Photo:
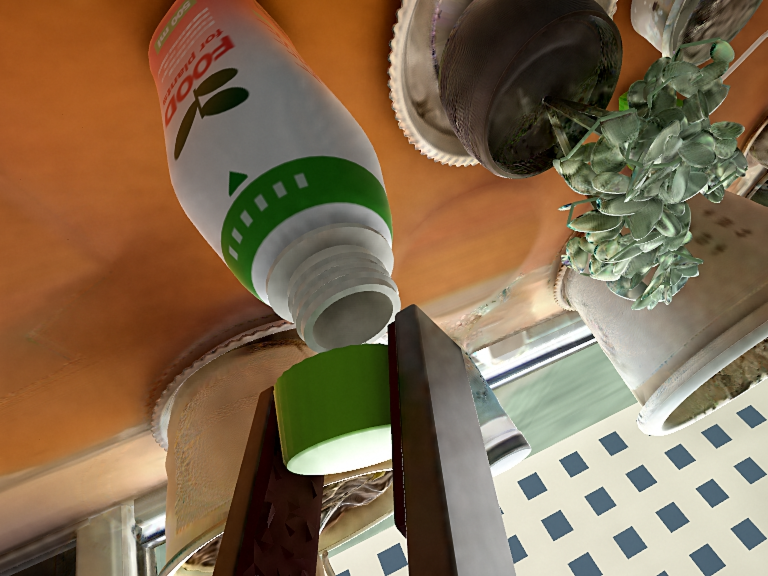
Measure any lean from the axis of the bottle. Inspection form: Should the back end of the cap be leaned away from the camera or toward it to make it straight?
The back end should be leaned 5.9° toward the camera.

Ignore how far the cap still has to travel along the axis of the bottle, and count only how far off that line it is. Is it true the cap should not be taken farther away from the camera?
Yes

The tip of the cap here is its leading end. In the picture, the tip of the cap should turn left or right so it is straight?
left

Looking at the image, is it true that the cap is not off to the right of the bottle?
Yes

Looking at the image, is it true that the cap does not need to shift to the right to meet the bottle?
No

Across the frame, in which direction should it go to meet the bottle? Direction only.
right
